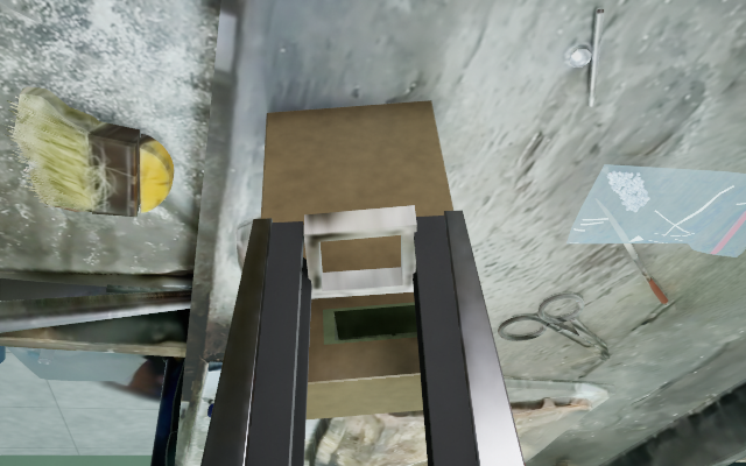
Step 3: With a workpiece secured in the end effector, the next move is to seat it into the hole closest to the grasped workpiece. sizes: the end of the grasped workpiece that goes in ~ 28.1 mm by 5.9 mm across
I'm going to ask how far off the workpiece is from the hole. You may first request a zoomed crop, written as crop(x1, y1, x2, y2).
crop(220, 110, 520, 410)
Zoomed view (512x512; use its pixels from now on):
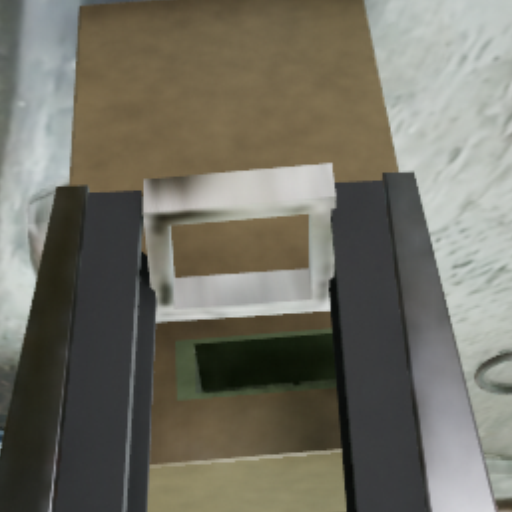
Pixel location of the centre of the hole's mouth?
[286, 361]
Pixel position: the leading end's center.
[242, 300]
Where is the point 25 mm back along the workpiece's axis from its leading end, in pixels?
[230, 201]
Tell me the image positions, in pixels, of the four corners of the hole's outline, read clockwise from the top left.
[194, 344], [374, 329], [382, 378], [196, 393]
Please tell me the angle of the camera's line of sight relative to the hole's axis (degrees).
30 degrees
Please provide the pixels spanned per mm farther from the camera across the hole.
5.0
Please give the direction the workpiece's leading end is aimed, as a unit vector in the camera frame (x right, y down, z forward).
[0.05, 0.62, 0.78]
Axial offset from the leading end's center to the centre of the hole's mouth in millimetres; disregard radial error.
20.9 mm
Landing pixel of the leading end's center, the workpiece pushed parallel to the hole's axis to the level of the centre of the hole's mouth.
[248, 366]
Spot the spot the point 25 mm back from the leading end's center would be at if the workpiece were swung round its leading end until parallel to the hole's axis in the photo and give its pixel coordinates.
[233, 202]
